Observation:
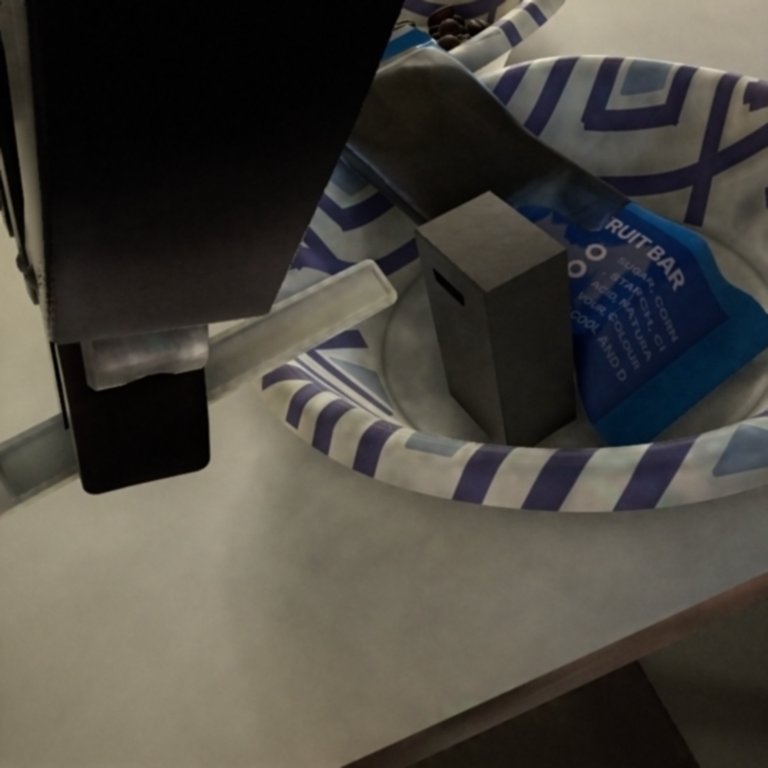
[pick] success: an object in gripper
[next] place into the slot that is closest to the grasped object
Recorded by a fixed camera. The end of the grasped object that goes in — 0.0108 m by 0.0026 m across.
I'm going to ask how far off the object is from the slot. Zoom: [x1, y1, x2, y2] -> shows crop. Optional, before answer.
[180, 140, 520, 480]
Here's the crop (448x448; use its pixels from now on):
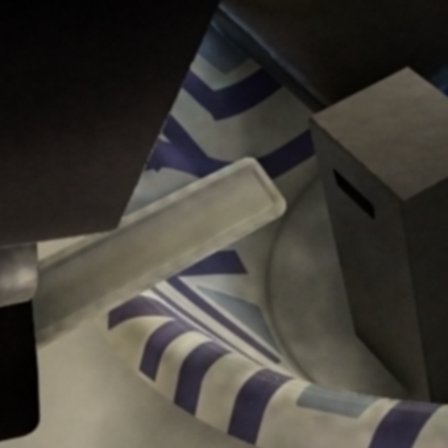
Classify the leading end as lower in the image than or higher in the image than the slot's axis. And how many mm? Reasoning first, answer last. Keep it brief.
Leading end at (270, 183), slot at (354, 194)
Gap along the axis ≈ 10.9 mm
Pushed straight in, it lands at (334, 150)
Its miss has a component of 48.4 px toward the top of the picture
Scale that way ≈ 6.82 px/mm
Offset = 48.4 / 6.82 = 7.1 mm
=> higher, 7.1 mm
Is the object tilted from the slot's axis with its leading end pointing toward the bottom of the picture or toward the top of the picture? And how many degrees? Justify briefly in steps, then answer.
Leading end at (270, 183)
30 mm back along its center line: (87, 282)
If it were straight, that would be at (85, 280)
The difference has a component of 2.8 px toward the bottom of the picture
At about 7.24 px/mm, that's 2.8 / 7.24 = 0.4 mm
Its tail end leans asin(0.4 / 30) = 1° that way, so its leading end points toward the top of the picture
=> up, 1°
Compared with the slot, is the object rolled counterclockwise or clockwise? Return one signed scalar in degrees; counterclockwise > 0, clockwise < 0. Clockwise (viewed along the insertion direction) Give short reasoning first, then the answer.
Across its leading end, its midline runs from (251, 156) to (290, 210)
Matched to the slot, that would run from (253, 166) to (288, 201)
So it's rolled about 23° clockwise
=> -23
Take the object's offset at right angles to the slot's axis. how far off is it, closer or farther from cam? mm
closer, 1.2 mm
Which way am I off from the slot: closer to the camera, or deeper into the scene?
Closer to the camera.
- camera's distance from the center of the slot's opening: 16.2 cm
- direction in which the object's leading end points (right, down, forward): [0.85, -0.48, 0.20]
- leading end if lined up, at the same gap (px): (291, 227)
